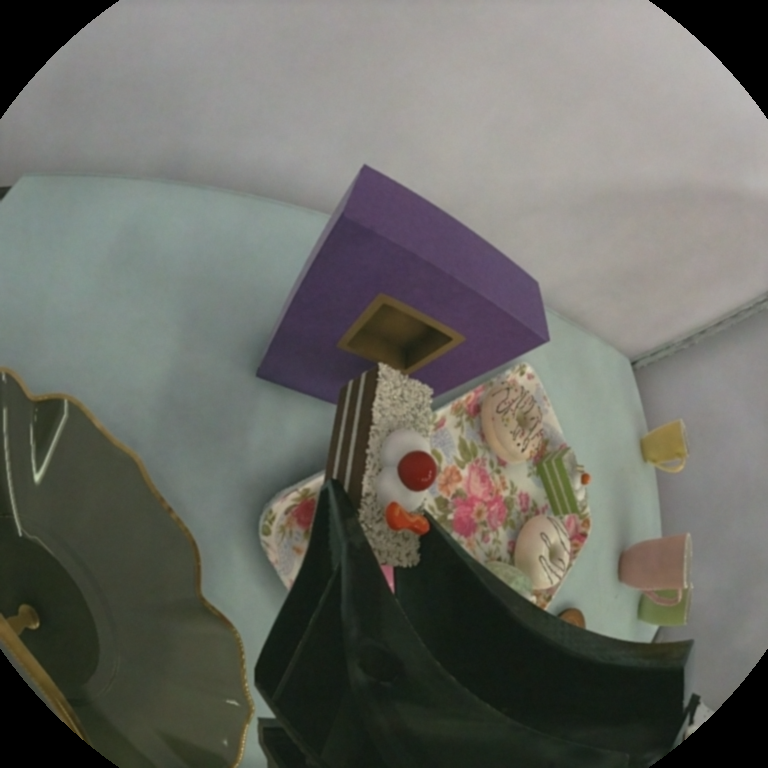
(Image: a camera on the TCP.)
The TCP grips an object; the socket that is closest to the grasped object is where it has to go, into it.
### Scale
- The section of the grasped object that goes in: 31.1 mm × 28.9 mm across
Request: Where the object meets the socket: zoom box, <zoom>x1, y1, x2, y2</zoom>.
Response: <zoom>240, 220, 590, 570</zoom>
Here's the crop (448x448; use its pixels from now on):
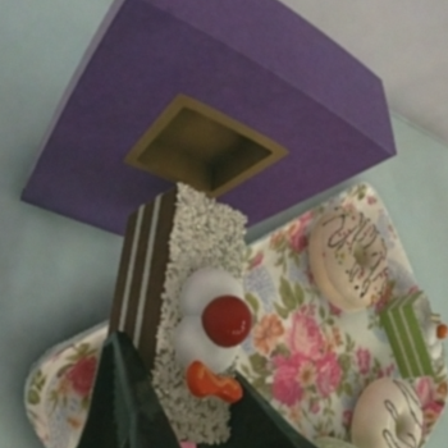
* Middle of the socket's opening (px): (200, 155)
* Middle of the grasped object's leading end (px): (185, 211)
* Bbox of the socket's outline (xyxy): [132, 105, 275, 192]
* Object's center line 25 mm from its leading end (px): (177, 283)
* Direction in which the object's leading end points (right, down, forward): [0.10, -0.88, 0.46]
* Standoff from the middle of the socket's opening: 14 mm
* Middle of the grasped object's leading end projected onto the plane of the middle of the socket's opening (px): (190, 176)
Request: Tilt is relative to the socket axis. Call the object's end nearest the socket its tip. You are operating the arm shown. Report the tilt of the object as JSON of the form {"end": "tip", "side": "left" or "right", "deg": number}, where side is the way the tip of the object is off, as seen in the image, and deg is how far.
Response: {"end": "tip", "side": "left", "deg": 2}
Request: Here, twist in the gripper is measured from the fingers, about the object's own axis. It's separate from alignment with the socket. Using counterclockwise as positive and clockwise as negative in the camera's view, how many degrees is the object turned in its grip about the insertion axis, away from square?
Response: -7°
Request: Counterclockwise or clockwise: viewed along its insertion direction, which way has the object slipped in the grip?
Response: It has slipped clockwise in the grip.
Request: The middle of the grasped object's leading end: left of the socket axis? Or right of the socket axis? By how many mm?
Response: 2 mm left
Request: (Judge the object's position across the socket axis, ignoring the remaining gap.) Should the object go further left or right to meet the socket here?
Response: right
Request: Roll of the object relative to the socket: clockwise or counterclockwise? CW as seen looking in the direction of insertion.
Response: Clockwise
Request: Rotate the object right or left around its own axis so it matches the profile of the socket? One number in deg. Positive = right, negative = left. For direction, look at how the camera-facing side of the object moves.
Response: -7
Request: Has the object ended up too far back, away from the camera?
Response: Yes
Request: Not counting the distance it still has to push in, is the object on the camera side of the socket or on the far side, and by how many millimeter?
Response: On the far side, 14 mm.
